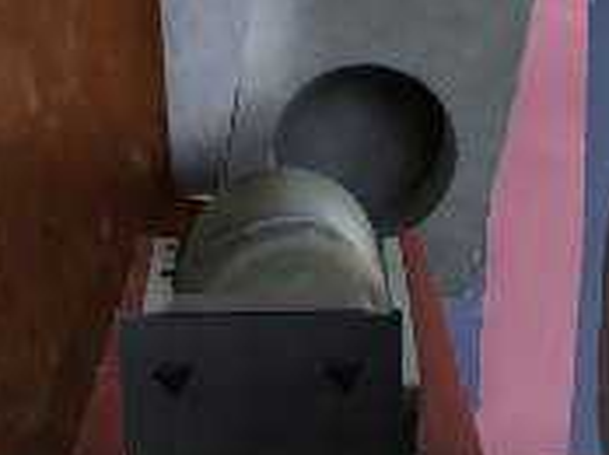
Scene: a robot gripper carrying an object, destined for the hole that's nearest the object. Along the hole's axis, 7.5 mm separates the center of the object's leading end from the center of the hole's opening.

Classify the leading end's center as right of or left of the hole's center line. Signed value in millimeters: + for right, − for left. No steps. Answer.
-18.9

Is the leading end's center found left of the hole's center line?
yes

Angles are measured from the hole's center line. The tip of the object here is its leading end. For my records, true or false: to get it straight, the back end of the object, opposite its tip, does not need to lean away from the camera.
False

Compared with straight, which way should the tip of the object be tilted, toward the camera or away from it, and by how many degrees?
Toward the camera, 6°

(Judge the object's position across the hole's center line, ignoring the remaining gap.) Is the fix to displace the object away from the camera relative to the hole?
No

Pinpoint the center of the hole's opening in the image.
(363, 156)

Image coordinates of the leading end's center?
(282, 256)

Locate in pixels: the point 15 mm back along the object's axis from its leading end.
(281, 280)

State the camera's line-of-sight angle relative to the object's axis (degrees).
18°

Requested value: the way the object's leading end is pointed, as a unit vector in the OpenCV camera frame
[0.03, -0.22, 0.98]

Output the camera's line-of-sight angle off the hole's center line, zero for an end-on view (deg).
19°

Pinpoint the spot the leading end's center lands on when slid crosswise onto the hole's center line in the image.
(366, 168)

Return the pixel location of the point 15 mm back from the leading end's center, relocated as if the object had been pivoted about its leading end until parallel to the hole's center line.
(283, 288)

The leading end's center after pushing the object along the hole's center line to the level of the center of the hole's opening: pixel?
(282, 241)
